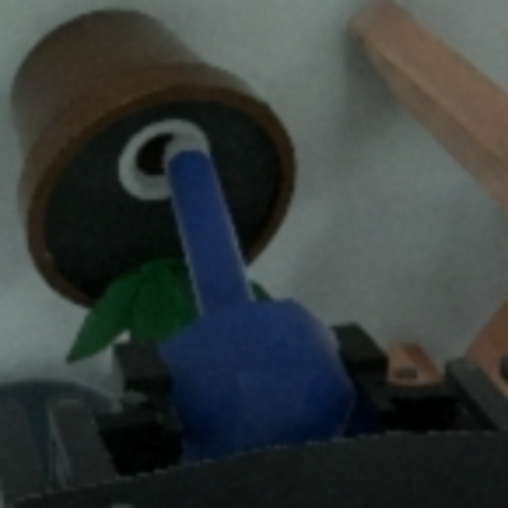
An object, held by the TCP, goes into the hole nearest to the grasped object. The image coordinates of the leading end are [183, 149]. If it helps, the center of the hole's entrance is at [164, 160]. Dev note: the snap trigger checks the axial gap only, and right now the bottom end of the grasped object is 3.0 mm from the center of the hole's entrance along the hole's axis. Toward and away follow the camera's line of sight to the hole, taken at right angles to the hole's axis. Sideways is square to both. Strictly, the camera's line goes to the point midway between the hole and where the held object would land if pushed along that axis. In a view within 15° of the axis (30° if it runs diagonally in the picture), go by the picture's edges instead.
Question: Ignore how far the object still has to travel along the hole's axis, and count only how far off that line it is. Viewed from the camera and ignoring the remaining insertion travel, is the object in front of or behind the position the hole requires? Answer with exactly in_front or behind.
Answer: in_front
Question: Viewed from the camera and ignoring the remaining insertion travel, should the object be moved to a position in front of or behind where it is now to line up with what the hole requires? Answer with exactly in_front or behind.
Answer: behind
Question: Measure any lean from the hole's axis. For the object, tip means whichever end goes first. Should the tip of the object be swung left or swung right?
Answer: It should be swung left.
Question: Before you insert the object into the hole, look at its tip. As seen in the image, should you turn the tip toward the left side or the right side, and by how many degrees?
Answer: The left side, 10 degrees
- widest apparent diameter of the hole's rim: 66 px
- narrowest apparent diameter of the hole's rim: 50 px
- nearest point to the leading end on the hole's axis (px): [168, 168]
